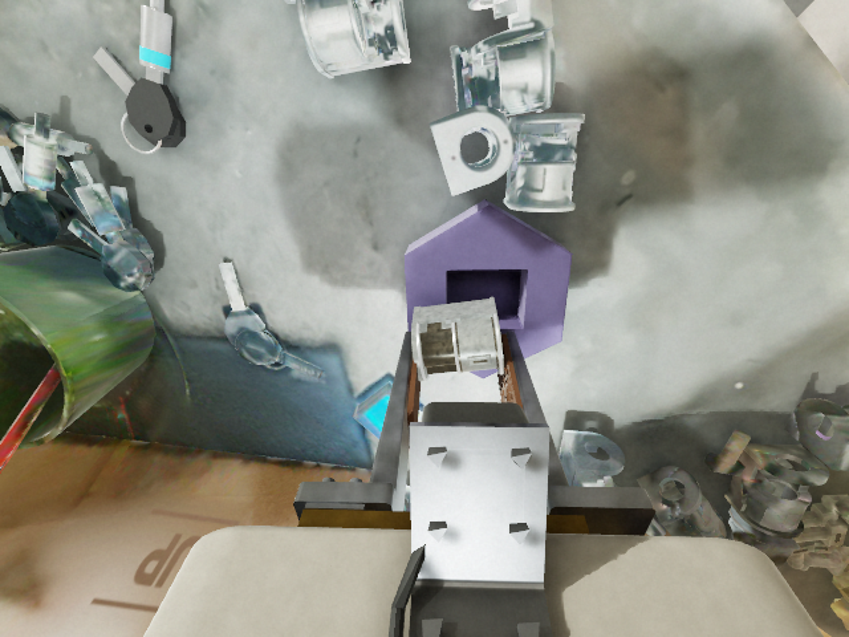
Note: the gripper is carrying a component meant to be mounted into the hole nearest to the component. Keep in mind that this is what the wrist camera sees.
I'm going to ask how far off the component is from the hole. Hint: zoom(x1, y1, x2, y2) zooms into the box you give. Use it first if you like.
zoom(340, 190, 600, 450)
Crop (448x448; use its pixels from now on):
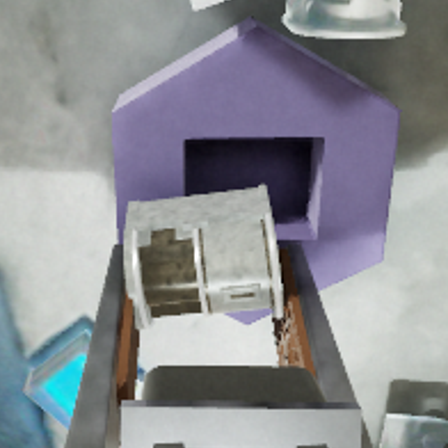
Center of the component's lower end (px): [202, 236]
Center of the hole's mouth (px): [251, 190]
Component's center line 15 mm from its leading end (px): [203, 268]
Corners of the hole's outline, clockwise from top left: [183, 137], [324, 136], [316, 239], [183, 239]
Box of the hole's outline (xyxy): [183, 136, 324, 239]
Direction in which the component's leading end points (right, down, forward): [0.05, -0.53, 0.85]
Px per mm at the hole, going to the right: 3.7
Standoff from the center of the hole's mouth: 5.9 mm
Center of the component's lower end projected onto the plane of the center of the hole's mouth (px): [202, 228]
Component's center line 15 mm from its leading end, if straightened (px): [203, 260]
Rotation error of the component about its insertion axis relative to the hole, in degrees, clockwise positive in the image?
-8
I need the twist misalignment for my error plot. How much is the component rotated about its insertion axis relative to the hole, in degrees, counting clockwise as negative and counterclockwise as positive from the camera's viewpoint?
8°
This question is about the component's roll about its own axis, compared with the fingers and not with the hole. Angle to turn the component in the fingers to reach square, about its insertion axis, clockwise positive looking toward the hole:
+8°
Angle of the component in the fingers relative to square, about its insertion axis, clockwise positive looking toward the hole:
-8°
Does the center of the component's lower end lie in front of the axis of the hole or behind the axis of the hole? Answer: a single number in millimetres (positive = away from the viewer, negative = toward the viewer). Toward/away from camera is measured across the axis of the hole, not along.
9.8
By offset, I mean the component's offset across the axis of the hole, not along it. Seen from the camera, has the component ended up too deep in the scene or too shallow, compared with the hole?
Too deep
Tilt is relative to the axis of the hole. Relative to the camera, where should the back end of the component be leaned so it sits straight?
Toward the camera
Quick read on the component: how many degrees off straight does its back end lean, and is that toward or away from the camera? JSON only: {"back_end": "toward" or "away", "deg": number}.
{"back_end": "away", "deg": 9}
